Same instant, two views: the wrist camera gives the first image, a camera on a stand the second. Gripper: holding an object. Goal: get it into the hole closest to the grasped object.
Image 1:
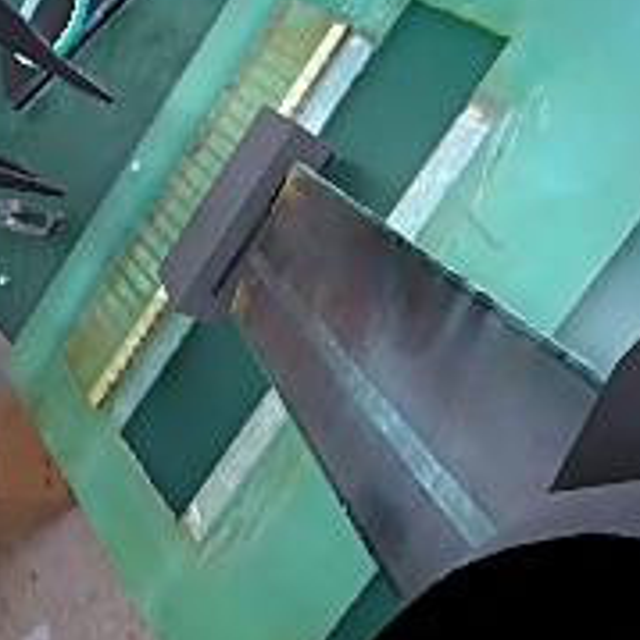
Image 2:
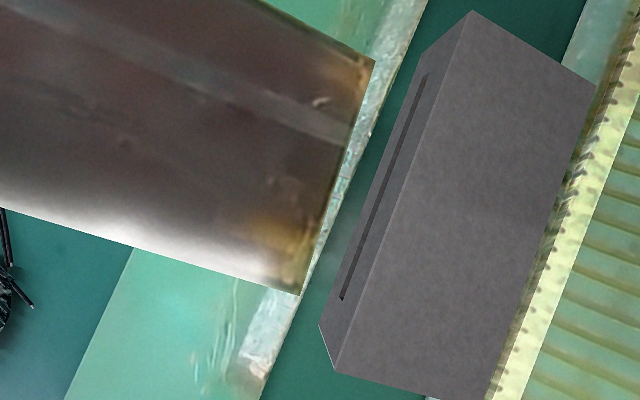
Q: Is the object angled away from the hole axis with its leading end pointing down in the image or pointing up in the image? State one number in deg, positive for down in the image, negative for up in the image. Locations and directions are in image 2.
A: 0

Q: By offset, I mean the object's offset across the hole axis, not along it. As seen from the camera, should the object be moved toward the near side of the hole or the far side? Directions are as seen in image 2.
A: far

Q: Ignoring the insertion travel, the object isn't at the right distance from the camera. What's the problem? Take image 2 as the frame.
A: It's too close to the camera.

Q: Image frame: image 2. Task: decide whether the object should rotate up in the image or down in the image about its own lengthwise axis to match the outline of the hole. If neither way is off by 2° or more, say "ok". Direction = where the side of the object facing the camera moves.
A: Down

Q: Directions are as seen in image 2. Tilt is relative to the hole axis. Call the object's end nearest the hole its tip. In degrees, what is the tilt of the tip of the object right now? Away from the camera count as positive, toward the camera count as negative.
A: +2°

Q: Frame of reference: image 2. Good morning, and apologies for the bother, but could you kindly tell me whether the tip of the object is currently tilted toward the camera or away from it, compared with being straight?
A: Away

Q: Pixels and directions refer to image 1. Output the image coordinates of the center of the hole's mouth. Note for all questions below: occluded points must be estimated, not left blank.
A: (255,230)

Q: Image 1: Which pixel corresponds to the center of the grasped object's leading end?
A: (263,238)

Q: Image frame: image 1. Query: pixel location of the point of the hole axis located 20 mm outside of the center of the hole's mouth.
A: (269,246)

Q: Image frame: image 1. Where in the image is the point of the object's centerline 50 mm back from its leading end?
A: (303,283)

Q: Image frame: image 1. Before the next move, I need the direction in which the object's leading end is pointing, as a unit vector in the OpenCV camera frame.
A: [-0.40, -0.35, 0.85]

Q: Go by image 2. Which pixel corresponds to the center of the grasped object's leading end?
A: (340,169)

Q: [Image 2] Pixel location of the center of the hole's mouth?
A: (384,185)

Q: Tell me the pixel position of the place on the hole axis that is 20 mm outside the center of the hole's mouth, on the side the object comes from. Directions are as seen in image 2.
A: (321,158)

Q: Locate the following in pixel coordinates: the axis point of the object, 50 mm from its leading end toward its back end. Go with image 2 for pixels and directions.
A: (152,89)

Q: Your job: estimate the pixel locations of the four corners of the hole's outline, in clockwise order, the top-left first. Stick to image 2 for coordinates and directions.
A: (422,76), (430,71), (342,301), (338,296)

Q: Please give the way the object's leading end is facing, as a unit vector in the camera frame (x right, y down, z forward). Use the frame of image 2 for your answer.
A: [0.91, 0.35, 0.22]

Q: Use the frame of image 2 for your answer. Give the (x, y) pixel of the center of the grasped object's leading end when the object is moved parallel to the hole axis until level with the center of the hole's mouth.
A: (384,188)

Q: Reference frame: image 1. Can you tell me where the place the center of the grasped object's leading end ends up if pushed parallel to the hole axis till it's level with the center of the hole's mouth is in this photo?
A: (253,226)

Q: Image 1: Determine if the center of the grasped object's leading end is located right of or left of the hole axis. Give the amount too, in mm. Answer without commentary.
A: Left, 1 mm
